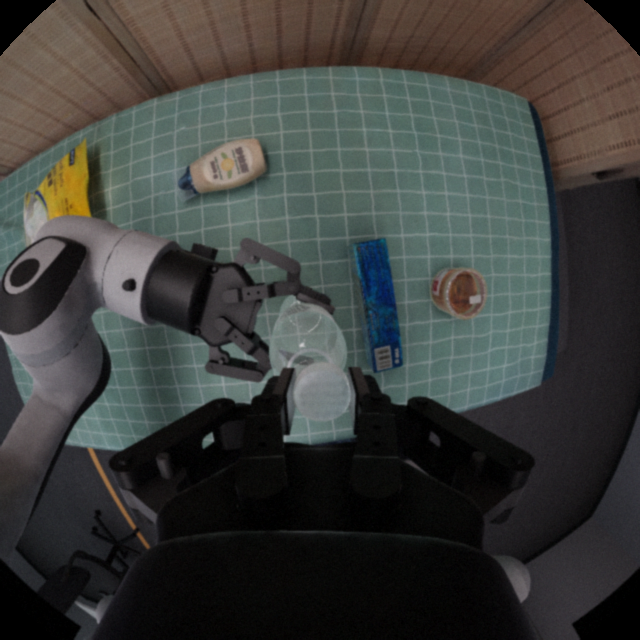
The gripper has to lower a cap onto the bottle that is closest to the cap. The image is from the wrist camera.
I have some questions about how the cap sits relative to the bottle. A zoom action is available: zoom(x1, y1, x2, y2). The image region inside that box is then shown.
zoom(260, 320, 370, 430)
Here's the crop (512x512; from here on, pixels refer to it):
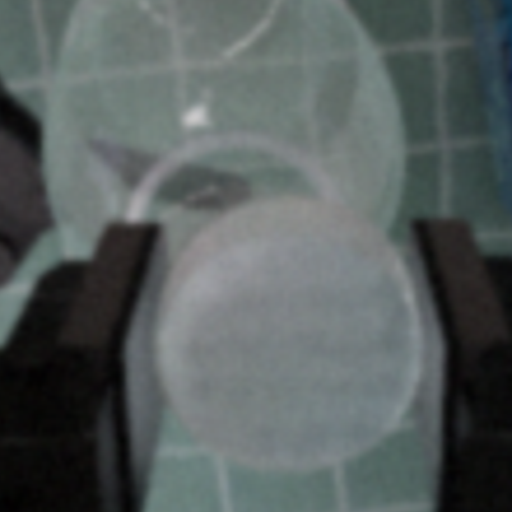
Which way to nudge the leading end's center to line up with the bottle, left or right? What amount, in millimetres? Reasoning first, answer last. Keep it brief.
Leading end at (287, 311), bottle at (242, 278)
Gap along the axis ≈ 11.0 mm
Pushed straight on, it lands at (279, 275)
Its miss has a component of 38.0 px right
Scale that way ≈ 7.85 px/mm
Offset = 38.0 / 7.85 = 4.8 mm
Answer: left, 4.8 mm
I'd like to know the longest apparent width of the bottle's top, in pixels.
205 px
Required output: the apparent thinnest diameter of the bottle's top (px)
185 px
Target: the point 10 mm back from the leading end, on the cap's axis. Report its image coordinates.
(287, 347)
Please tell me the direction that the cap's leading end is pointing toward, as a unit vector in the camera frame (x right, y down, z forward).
[0.00, -0.19, 0.98]
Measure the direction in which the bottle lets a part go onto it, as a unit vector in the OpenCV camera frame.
[-0.08, -0.20, 0.98]
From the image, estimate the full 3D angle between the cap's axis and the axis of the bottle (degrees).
5°
